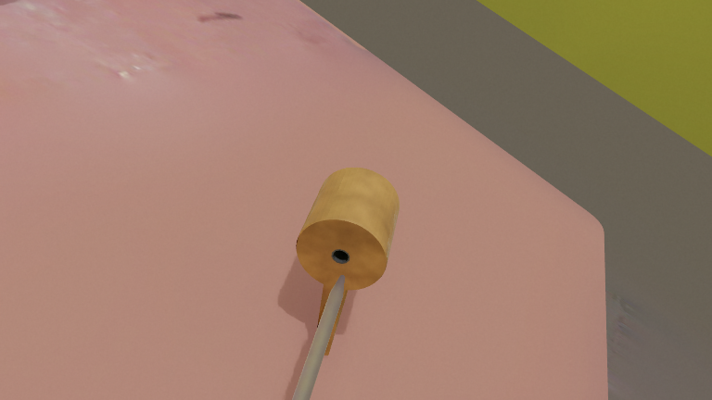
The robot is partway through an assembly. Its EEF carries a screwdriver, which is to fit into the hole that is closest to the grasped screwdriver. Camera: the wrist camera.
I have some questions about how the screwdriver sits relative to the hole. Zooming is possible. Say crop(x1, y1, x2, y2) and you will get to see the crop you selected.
crop(290, 210, 440, 360)
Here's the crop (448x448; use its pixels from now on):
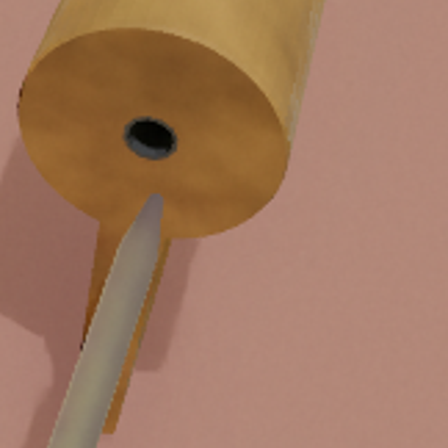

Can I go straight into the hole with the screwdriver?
No. Move the screwdriver 2.6 mm left and 4.6 mm toward the camera. Then guide it straight in.
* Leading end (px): (156, 198)
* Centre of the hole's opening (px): (150, 138)
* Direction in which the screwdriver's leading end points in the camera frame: [0.21, -0.58, 0.79]
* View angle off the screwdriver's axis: 46°
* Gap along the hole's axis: 3.5 mm
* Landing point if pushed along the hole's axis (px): (163, 176)
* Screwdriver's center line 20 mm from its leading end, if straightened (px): (110, 343)
